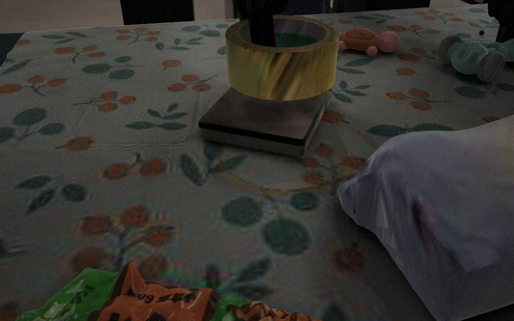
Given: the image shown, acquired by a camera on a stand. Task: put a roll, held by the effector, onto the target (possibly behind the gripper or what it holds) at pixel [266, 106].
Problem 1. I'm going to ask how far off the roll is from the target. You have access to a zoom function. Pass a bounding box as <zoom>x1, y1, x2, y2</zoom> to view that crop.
<zoom>150, 0, 410, 260</zoom>
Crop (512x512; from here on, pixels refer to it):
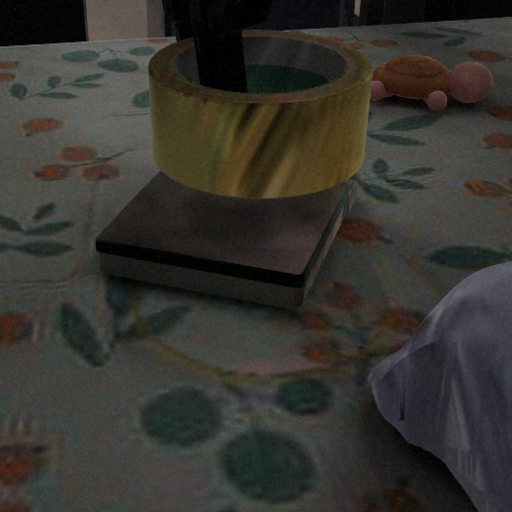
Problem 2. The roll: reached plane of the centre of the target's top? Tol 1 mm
no
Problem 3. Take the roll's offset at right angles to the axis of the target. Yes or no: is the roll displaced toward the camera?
No
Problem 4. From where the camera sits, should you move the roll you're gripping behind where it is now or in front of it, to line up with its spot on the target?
In front
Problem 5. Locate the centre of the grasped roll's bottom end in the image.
x=257, y=151
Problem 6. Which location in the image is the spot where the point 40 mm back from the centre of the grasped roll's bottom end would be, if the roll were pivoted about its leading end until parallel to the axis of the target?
x=260, y=68
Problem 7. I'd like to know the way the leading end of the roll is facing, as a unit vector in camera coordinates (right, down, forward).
[0.01, 0.82, 0.57]
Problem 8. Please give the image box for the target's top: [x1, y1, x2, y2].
[91, 155, 352, 277]
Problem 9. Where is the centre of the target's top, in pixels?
x=229, y=209
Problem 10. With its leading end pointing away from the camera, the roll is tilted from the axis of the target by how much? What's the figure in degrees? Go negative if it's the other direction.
+1
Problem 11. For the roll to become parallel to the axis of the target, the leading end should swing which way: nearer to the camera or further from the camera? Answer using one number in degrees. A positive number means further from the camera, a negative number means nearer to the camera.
-1
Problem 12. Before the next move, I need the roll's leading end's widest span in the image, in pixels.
211 px
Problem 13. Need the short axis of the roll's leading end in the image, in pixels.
88 px
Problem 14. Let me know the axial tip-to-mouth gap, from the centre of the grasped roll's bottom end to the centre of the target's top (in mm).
23 mm
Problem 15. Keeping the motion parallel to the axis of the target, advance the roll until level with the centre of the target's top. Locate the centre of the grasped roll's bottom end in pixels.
x=256, y=195
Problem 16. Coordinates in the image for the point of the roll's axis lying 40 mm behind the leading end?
x=259, y=68
